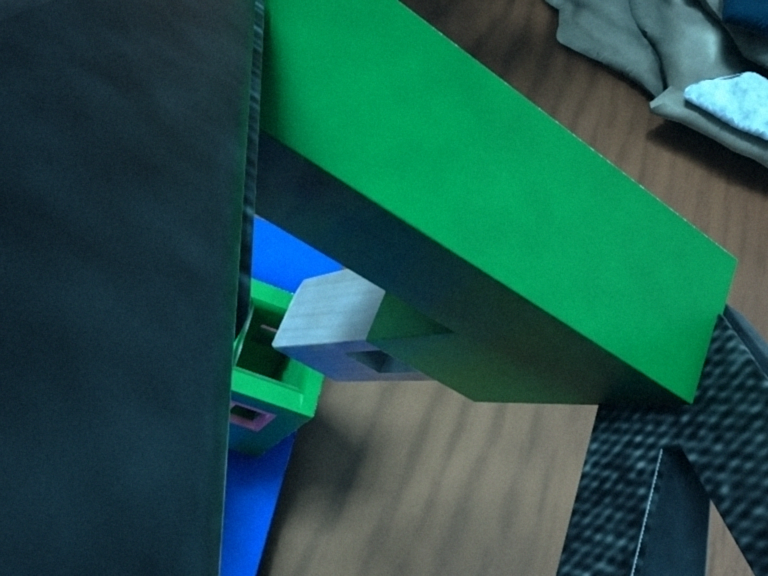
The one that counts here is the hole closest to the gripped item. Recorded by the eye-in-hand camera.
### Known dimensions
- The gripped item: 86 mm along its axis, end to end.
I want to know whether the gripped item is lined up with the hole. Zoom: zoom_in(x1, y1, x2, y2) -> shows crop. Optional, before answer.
zoom_in(150, 136, 590, 576)
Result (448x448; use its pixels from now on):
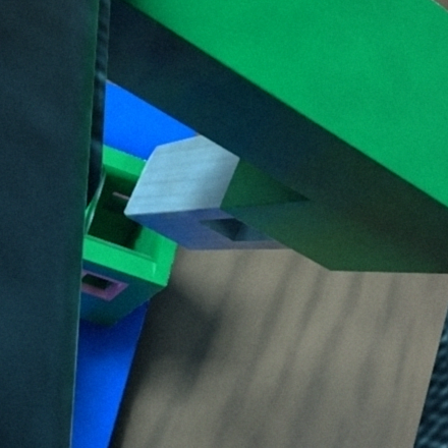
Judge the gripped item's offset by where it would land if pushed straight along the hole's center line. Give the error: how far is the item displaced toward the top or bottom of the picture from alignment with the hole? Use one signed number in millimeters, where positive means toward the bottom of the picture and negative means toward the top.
+6.6 mm
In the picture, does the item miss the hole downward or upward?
It misses downward in the picture.
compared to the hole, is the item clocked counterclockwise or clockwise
clockwise
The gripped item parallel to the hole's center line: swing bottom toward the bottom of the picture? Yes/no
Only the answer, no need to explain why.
Yes
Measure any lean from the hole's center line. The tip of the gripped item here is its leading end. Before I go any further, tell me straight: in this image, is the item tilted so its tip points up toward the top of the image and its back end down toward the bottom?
Yes
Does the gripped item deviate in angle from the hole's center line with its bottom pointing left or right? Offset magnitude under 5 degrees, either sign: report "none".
Left
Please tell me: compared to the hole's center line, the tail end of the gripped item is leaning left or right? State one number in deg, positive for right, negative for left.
9
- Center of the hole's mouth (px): [130, 213]
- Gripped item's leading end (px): [160, 199]
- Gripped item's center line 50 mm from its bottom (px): [315, 180]
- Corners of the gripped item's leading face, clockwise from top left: [146, 157], [197, 186], [173, 242], [120, 214]
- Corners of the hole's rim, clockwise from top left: [105, 166], [174, 191], [155, 260], [82, 235]
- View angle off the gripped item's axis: 25 degrees
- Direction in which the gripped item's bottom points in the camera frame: [-0.49, 0.10, 0.86]
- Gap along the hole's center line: 30.0 mm
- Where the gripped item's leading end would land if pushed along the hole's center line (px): [119, 241]
